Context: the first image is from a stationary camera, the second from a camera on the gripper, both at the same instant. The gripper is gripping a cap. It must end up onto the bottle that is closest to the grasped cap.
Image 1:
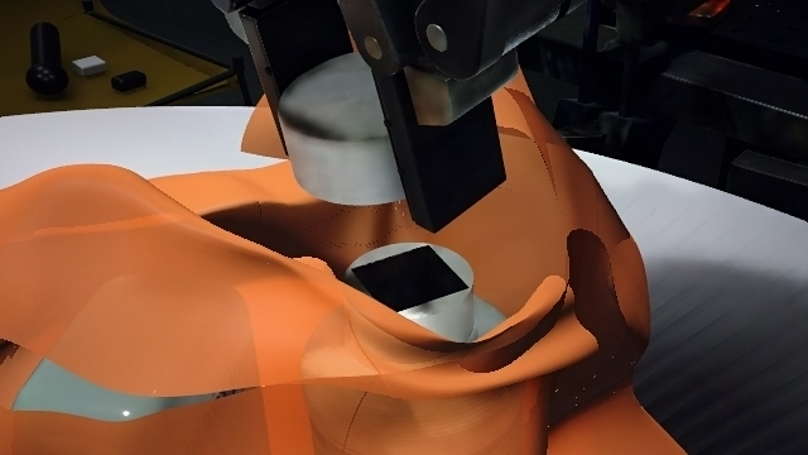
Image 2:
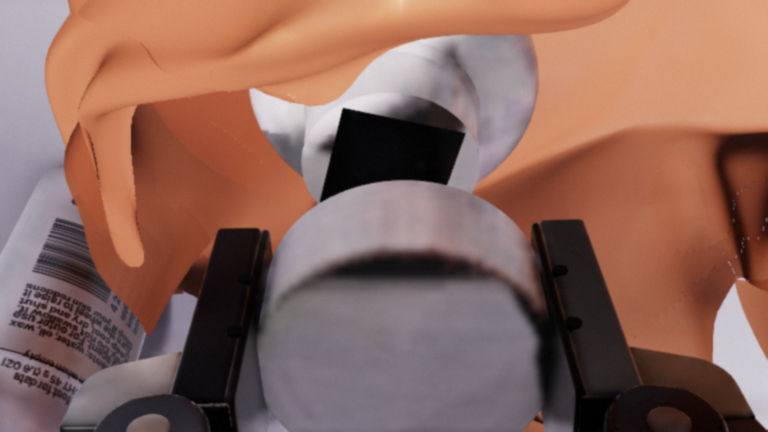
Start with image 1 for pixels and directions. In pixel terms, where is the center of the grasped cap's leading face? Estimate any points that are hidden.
[381, 152]

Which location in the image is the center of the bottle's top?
[407, 278]

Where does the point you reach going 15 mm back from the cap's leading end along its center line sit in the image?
[369, 91]

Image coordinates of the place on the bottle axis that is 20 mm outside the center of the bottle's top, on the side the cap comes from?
[403, 205]

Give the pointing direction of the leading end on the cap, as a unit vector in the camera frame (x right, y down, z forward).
[0.15, 0.79, 0.59]

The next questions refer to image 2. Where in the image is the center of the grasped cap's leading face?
[404, 297]

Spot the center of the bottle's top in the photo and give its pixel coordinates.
[390, 167]

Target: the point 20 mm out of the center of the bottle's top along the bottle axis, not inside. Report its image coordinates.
[387, 246]

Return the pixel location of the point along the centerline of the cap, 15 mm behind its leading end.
[404, 370]

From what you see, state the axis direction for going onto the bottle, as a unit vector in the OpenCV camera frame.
[0.03, -0.66, 0.75]

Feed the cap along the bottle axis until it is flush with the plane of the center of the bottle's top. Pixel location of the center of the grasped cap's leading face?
[406, 153]

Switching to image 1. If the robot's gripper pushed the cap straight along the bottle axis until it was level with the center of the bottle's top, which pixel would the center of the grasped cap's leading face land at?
[390, 279]

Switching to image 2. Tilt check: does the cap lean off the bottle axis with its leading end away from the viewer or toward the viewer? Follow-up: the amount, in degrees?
Away, 7°

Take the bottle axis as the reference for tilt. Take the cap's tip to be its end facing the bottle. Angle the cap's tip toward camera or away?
toward

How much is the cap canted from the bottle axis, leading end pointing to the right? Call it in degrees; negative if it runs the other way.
-1

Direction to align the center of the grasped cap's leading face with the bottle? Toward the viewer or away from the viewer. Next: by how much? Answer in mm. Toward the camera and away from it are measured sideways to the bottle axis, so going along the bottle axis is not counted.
Away, 3 mm

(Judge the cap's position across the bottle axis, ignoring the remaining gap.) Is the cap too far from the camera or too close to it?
Too close to the camera, by 3 mm.

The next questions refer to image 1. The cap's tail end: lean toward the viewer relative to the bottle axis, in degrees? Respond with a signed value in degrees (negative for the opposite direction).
4
